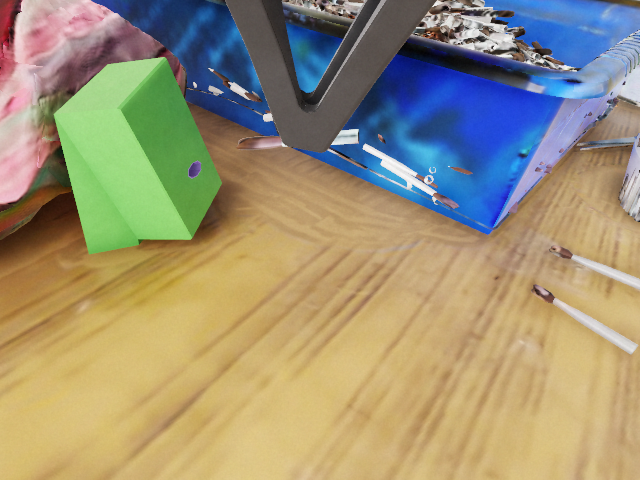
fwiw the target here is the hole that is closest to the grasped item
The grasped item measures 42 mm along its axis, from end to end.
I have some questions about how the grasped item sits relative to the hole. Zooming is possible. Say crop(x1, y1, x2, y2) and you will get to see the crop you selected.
crop(140, 70, 310, 240)
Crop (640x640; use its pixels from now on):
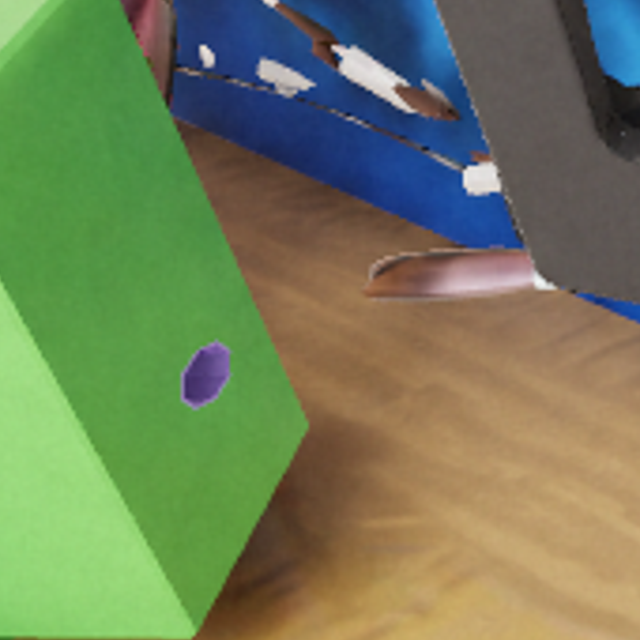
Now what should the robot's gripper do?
Swing the grasped item's tail end 5° towards the camera, pivoting on its leading end. Shift the grasped item 8 mm down in the image. Then guide it straight in.
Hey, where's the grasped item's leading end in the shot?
[363, 279]
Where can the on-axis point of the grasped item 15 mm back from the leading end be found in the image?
[522, 268]
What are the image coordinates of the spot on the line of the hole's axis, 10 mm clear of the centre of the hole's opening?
[301, 370]
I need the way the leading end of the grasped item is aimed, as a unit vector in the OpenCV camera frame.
[-0.98, 0.02, 0.20]
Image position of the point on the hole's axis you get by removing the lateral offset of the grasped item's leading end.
[368, 367]
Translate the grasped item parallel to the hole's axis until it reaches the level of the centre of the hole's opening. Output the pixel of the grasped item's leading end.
[200, 289]
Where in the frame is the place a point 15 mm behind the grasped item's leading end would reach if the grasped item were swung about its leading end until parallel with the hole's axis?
[517, 269]
